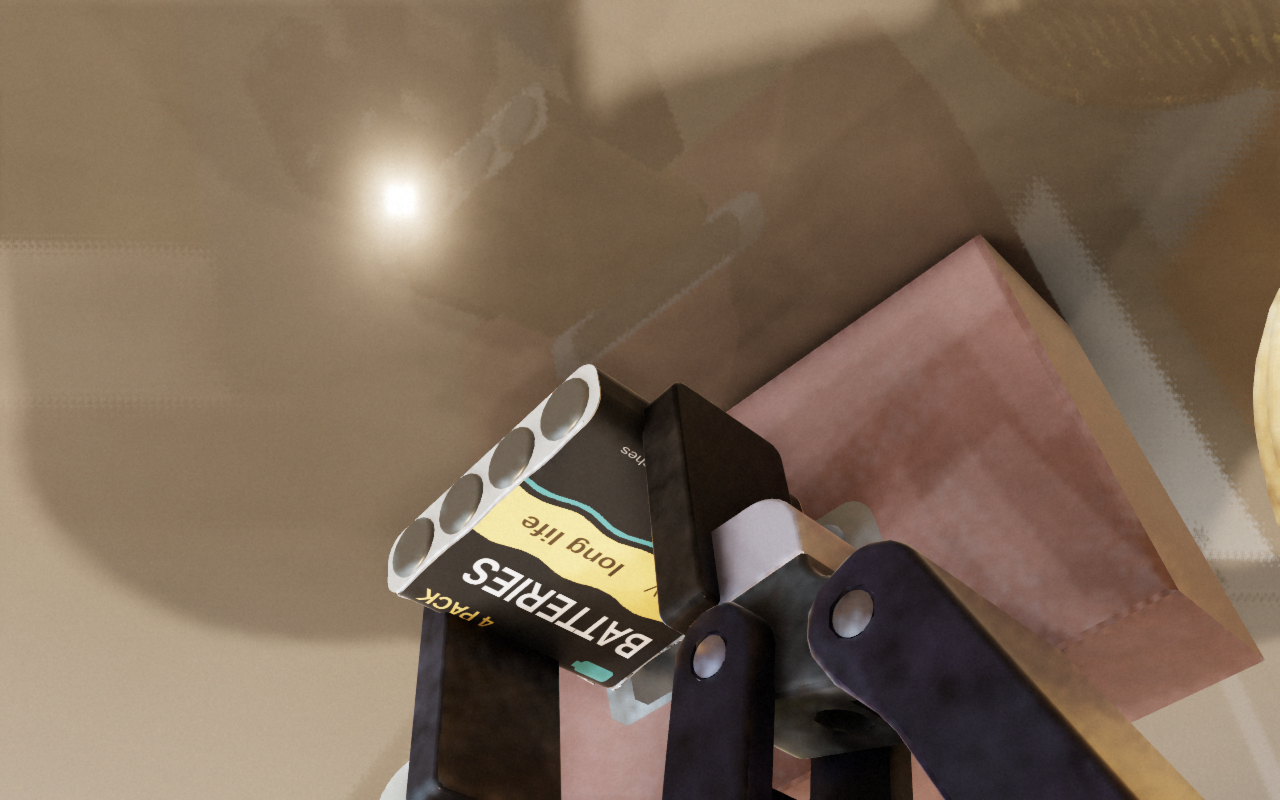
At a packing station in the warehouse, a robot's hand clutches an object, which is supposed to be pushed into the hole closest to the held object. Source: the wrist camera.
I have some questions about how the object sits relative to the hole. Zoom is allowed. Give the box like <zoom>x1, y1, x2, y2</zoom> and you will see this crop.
<zoom>270, 200, 870, 800</zoom>
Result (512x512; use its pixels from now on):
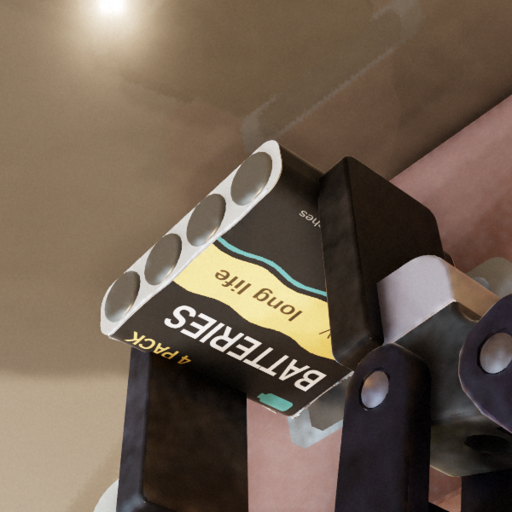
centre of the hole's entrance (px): x=396, y=355
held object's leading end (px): x=366, y=339
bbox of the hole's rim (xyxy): [303, 269, 503, 436]
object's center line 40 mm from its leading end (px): x=196, y=247
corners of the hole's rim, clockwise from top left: x=303, y=382, x=484, y=269, x=503, y=324, x=313, y=436
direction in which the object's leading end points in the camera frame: [0.71, 0.46, 0.53]
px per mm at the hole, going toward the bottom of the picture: 5.4
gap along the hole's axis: 0.94 cm
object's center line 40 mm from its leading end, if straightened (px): x=205, y=263
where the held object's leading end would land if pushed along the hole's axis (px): x=397, y=353
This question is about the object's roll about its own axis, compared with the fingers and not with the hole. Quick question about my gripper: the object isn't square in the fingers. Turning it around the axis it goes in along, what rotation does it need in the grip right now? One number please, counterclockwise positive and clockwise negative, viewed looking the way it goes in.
-2.2°
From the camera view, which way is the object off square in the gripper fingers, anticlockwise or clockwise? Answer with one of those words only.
anticlockwise
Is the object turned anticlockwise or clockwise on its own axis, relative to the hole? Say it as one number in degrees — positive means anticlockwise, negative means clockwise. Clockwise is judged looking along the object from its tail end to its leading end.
4.1
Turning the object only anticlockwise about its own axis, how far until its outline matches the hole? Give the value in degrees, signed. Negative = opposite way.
-4.1
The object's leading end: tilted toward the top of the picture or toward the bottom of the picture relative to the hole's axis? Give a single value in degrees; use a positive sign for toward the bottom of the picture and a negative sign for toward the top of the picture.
2.4
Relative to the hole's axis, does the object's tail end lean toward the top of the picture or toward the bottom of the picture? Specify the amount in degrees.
up, 2.4°
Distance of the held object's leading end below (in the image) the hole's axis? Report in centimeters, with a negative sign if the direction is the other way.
-0.04
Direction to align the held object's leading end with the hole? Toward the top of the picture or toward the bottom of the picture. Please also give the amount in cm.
down, 0.04 cm
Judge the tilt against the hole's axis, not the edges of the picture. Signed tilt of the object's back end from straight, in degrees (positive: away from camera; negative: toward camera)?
+6.8°
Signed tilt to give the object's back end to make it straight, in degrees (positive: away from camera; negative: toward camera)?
-6.8°
